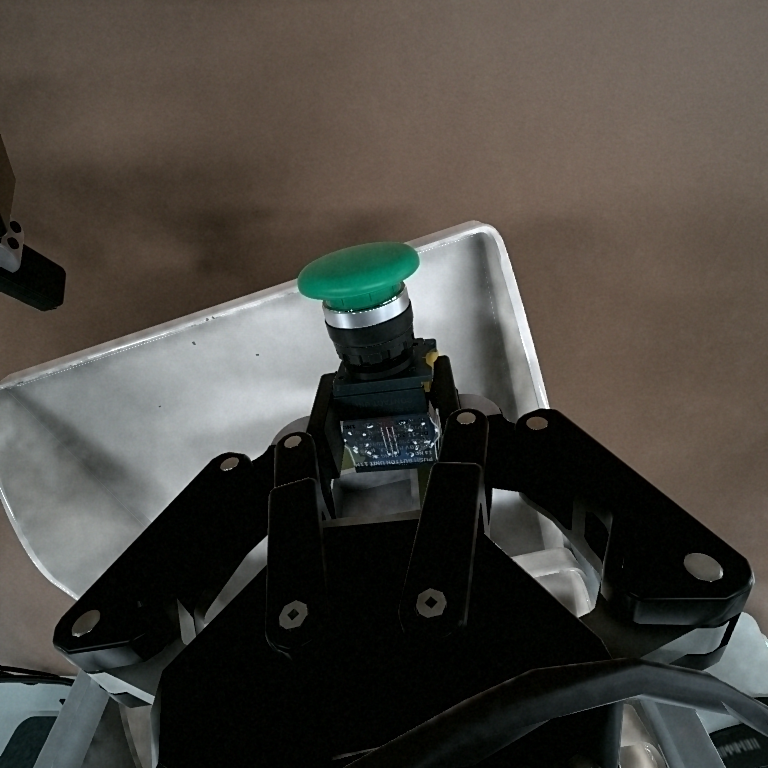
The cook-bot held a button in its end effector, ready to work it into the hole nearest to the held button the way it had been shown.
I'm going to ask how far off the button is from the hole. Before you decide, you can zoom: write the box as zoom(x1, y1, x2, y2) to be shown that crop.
zoom(200, 210, 610, 620)
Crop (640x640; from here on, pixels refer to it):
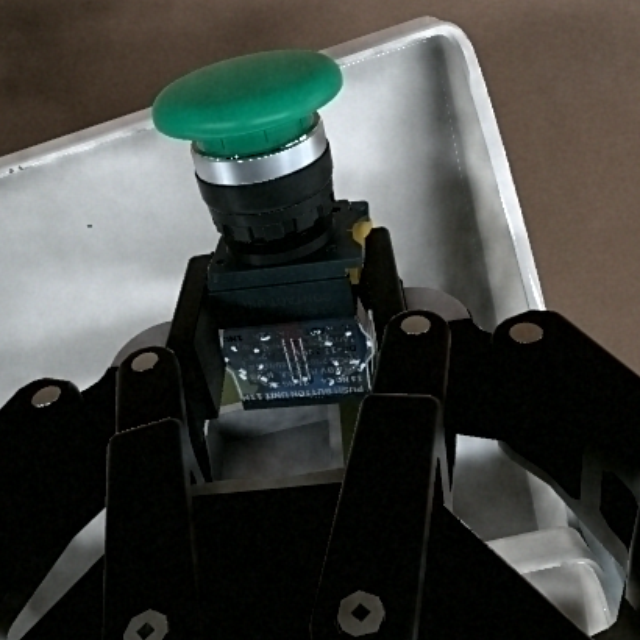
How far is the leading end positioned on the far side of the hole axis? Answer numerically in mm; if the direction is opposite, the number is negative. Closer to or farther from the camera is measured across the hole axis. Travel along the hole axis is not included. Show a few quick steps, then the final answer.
Leading end at (311, 367), hole at (265, 445)
Gap along the axis ≈ 11.8 mm
Pushed straight in, it lands at (325, 397)
Its miss has a component of 15.2 px further from the camera
Scale that way ≈ 2.67 px/mm
Offset = 15.2 / 2.67 = 5.7 mm
Answer: 5.7
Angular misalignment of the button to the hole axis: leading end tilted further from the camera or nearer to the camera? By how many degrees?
nearer, 1 degree
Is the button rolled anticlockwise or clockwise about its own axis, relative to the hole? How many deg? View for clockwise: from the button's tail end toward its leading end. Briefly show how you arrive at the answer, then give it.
Across its leading end, its midline runs from (253, 372) to (372, 362)
Matched to the hole, that would run from (252, 376) to (372, 358)
So it's rolled about 5° clockwise
Answer: clockwise, 5 degrees
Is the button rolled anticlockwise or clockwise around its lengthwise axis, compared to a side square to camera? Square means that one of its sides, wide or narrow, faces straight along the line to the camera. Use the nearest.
clockwise
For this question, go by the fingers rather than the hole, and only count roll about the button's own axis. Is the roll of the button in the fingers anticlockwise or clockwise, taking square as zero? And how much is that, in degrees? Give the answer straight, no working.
clockwise, 5 degrees
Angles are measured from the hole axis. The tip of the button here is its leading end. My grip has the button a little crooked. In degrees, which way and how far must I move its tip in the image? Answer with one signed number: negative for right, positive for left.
-8°
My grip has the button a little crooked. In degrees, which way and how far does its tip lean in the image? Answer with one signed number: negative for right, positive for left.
8°
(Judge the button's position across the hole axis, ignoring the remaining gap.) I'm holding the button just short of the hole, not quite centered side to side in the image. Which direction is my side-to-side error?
Rightward.
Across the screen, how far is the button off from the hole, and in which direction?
20.0 mm to the right
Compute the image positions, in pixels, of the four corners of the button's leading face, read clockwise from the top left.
(260, 338), (373, 327), (372, 401), (244, 411)
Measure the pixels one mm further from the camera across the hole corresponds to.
2.8
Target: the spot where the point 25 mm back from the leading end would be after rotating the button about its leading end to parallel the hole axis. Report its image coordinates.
(279, 295)
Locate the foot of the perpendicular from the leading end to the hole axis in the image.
(249, 416)
